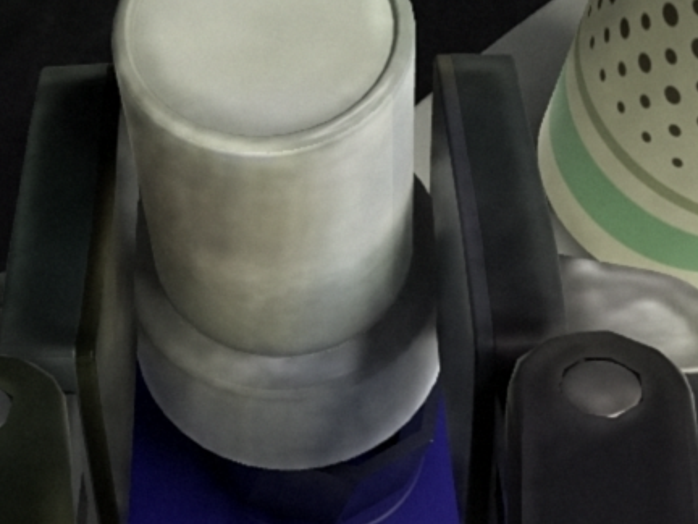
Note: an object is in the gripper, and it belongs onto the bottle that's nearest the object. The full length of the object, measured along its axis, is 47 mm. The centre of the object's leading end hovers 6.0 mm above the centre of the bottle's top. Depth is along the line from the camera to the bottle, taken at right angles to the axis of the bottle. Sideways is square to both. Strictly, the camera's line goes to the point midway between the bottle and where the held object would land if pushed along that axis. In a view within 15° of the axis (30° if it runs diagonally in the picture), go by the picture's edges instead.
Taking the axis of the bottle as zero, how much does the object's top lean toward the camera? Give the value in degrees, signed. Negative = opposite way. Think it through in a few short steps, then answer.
Lower end at (291, 328)
30 mm back along its center line: (276, 153)
If it were straight, that would be at (365, 149)
The difference has a component of 33.5 px toward the camera
At about 10.25 px/mm, that's 33.5 / 10.25 = 3.3 mm
Its top leans asin(3.3 / 30) = 6° that way, so its lower end points away from the camera
Answer: +6

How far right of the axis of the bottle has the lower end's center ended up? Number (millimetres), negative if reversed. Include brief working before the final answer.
Lower end at (291, 328), bottle at (333, 369)
Gap along the axis ≈ 6.0 mm
Pushed straight on, it lands at (279, 357)
Its miss has a component of 54.4 px left
Scale that way ≈ 10.38 px/mm
Offset = 54.4 / 10.38 = 5.2 mm
Answer: -5.2
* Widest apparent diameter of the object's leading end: 309 px
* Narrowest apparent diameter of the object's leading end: 272 px
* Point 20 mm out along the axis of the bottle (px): (382, 266)
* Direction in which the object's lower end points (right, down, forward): [0.00, 0.51, 0.86]
